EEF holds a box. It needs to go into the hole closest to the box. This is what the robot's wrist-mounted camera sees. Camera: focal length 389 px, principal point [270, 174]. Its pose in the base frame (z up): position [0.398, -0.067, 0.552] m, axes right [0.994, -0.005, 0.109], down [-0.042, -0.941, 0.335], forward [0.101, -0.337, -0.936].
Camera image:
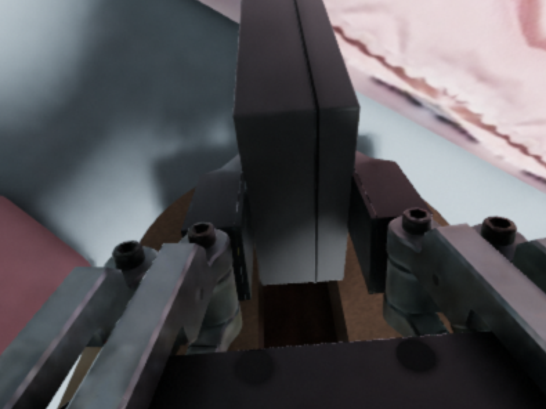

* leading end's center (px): [293, 197]
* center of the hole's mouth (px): [294, 257]
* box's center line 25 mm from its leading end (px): [291, 151]
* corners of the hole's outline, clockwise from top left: [257, 191], [318, 187], [352, 358], [258, 364]
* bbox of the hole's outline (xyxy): [257, 187, 352, 364]
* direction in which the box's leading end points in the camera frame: [0.07, 0.72, 0.69]
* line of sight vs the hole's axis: 40 degrees
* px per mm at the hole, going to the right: 2.6
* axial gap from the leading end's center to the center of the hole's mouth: 11 mm
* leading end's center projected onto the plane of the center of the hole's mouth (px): [294, 216]
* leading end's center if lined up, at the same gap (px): [294, 237]
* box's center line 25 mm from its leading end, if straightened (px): [292, 147]
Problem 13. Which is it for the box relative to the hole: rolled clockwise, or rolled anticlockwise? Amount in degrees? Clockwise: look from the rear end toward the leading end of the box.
0 degrees
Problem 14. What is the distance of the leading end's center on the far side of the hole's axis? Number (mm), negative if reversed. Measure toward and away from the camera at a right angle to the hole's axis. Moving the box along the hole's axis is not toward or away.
22
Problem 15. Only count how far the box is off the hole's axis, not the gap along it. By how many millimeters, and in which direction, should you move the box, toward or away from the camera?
22 mm toward the camera
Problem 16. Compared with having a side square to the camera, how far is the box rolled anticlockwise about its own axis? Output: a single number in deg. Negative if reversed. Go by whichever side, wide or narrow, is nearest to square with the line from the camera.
2
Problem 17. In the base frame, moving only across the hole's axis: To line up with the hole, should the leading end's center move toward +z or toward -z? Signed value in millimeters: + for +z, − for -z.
21
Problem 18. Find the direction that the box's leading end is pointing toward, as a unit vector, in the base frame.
[0.11, -0.91, -0.39]
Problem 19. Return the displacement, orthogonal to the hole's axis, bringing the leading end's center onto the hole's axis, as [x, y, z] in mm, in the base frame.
[-3.2, -7.0, 20.8]
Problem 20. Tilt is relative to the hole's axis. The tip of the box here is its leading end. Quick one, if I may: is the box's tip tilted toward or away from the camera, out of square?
Away
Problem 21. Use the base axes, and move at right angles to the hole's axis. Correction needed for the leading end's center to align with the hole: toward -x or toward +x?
-x
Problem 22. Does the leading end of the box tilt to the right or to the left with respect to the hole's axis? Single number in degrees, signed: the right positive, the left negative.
0
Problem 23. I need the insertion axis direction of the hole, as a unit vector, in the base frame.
[0.09, -0.95, -0.31]
